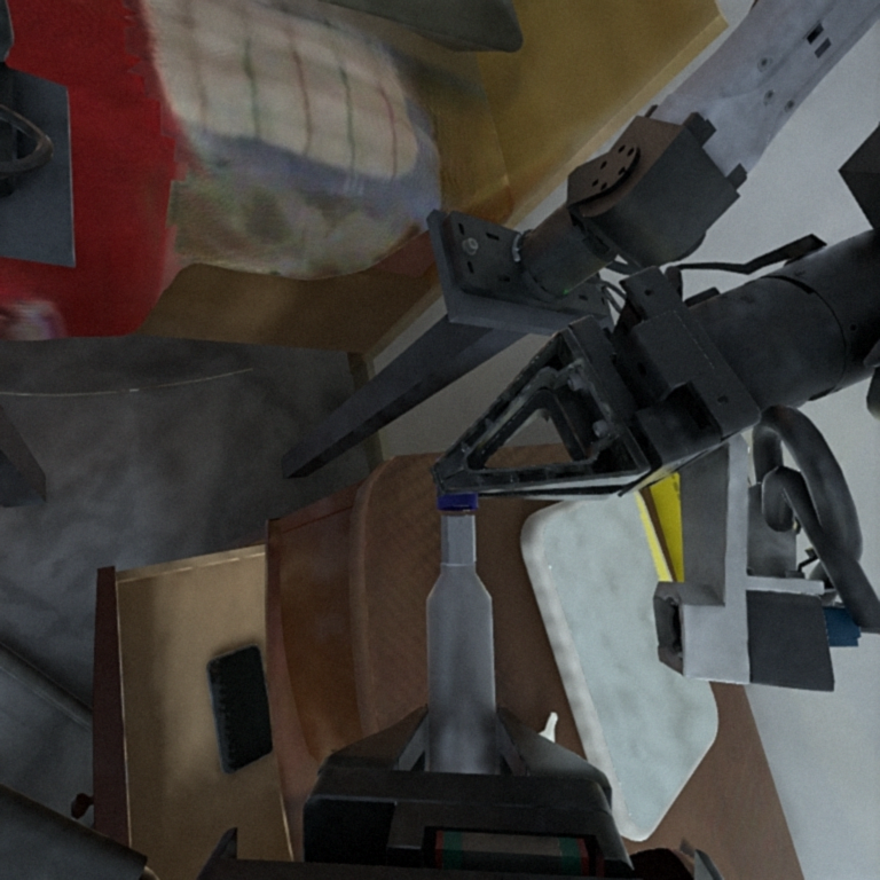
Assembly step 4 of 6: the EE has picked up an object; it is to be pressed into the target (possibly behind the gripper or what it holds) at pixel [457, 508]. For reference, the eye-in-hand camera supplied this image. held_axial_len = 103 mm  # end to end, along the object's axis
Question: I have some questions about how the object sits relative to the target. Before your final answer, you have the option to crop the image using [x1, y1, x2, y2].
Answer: [340, 470, 530, 660]
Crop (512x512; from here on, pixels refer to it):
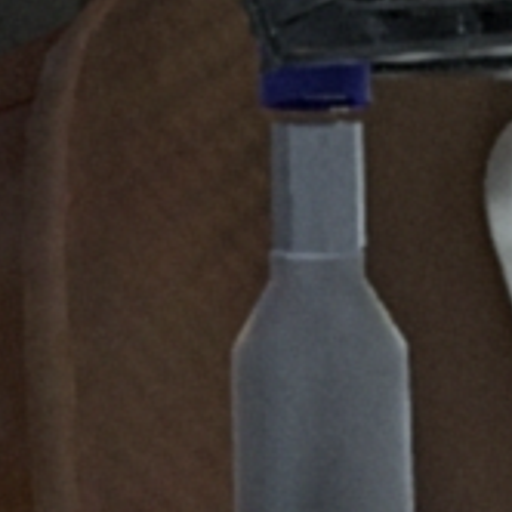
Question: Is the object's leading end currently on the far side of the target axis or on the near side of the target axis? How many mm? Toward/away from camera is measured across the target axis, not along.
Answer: Hard to tell from this view: probably between 23.0 mm to the near side and 6.0 mm to the near side. A closer look or another angle would help.
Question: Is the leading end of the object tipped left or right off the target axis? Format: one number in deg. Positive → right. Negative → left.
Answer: 0
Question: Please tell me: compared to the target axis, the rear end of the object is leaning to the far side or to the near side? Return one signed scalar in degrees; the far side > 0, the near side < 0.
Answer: 9
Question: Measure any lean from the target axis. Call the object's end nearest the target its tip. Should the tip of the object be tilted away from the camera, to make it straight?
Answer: Yes
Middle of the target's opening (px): [315, 104]
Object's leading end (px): [316, 122]
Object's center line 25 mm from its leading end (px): [320, 293]
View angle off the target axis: 83 degrees
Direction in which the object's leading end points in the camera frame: [-0.02, -0.99, 0.12]
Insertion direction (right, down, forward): [-0.02, -0.96, 0.28]
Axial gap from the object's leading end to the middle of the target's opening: 4.1 mm
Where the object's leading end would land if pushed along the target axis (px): [315, 95]
